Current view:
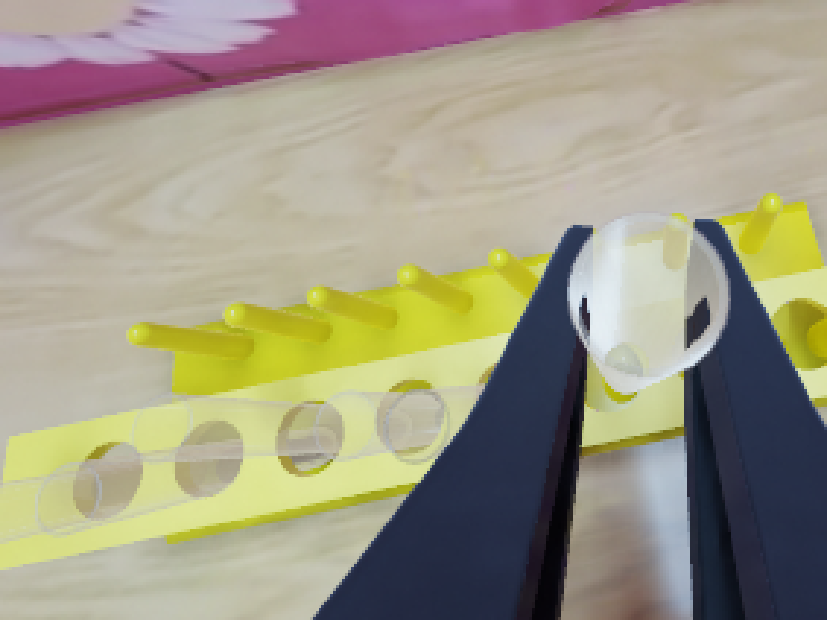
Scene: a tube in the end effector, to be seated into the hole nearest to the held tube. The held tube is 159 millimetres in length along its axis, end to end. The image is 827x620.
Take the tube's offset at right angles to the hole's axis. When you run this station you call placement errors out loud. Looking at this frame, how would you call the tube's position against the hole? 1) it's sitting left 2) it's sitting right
2
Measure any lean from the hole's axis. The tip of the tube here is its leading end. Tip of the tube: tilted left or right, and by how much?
Left by 3°
